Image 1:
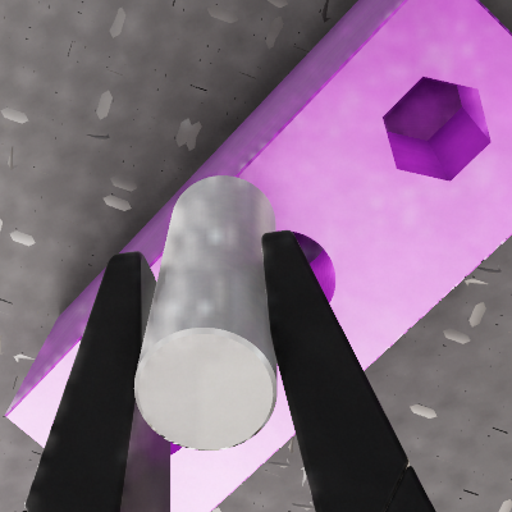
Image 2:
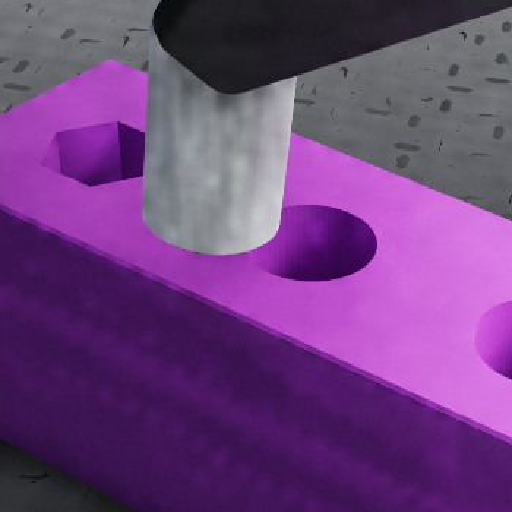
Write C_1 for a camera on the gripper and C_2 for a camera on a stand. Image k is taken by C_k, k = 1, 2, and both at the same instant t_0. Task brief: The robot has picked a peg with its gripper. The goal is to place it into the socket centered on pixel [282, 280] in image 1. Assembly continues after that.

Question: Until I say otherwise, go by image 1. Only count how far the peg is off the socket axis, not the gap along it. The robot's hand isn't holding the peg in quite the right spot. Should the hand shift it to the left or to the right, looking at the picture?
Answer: It should shift it to the right.
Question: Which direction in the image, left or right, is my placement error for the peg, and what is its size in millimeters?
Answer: Left, 10.3 mm
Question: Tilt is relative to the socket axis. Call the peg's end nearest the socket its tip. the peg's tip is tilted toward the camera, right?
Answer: yes
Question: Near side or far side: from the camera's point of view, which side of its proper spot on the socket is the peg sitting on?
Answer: Near side
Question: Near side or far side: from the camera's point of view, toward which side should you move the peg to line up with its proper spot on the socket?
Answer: Far side
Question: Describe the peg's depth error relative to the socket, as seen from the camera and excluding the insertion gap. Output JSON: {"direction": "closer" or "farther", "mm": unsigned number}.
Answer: {"direction": "closer", "mm": 12.4}
